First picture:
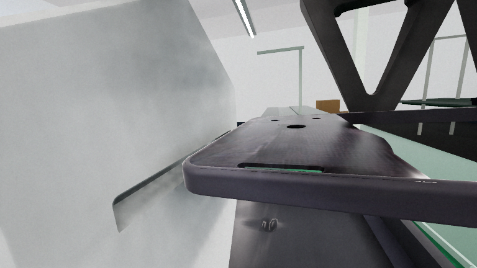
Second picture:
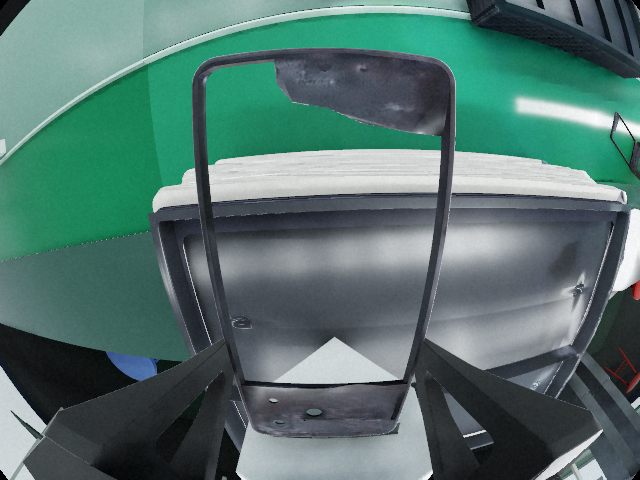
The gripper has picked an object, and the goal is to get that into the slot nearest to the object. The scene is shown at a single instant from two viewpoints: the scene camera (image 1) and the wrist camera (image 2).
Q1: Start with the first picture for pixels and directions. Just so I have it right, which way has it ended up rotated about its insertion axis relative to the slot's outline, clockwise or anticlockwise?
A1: Anticlockwise
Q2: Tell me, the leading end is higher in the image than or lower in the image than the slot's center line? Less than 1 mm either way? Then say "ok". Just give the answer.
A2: higher
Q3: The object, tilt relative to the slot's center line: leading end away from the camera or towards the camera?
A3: away
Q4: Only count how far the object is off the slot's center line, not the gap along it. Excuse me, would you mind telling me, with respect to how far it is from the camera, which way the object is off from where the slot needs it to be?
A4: Too far from the camera
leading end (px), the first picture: (230,137)
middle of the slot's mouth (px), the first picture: (202,156)
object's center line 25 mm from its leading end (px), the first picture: (289,136)
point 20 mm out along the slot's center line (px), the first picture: (247,157)
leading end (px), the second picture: (323,433)
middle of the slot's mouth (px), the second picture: (335,432)
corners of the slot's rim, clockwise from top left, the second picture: (270,425), (400,422), (402,433), (268,436)
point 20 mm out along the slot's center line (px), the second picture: (334,415)
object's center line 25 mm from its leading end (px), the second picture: (324,410)
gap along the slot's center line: 11.2 mm
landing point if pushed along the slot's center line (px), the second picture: (324,442)
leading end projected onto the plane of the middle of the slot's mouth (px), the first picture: (207,137)
